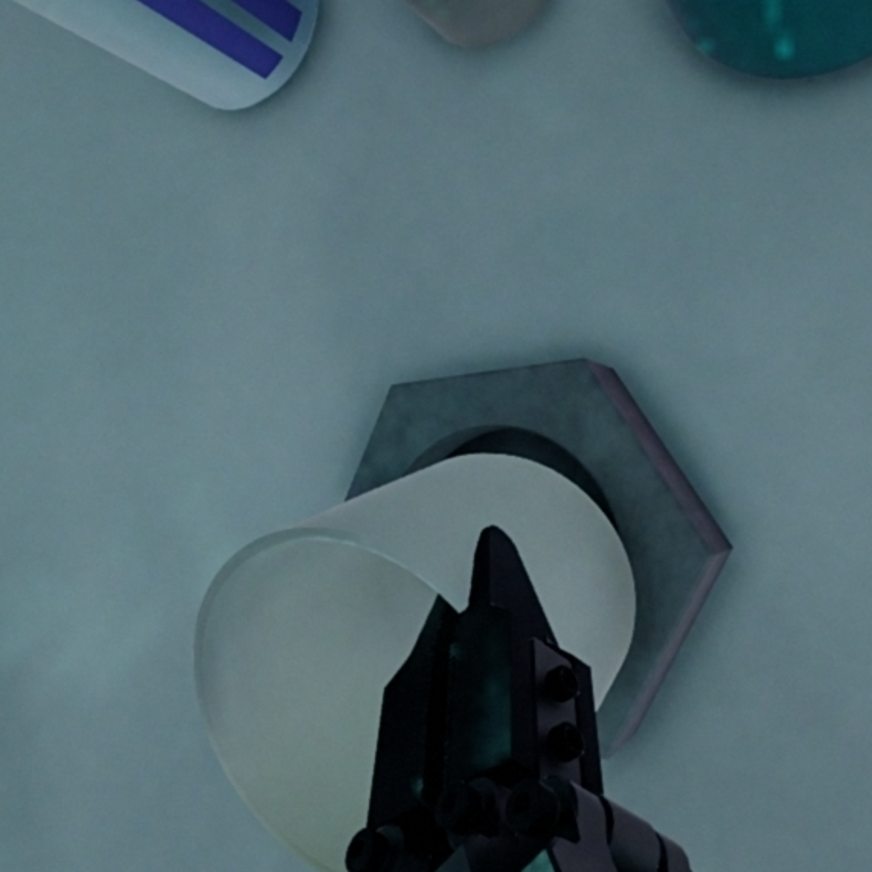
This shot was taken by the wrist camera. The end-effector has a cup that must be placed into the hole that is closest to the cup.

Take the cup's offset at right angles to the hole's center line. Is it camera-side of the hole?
Yes.
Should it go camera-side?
No.
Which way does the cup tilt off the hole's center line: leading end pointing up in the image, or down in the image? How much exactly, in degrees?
Up, 14 degrees
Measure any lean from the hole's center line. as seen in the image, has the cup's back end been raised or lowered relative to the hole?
it's been lowered.
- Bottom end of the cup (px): (504, 583)
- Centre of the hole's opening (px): (491, 559)
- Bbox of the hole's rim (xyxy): [379, 424, 622, 694]
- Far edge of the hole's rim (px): (383, 586)
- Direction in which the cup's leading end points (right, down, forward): [0.44, -0.25, 0.86]
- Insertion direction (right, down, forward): [0.47, -0.01, 0.88]
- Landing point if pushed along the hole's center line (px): (518, 579)
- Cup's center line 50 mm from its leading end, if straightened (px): (407, 609)
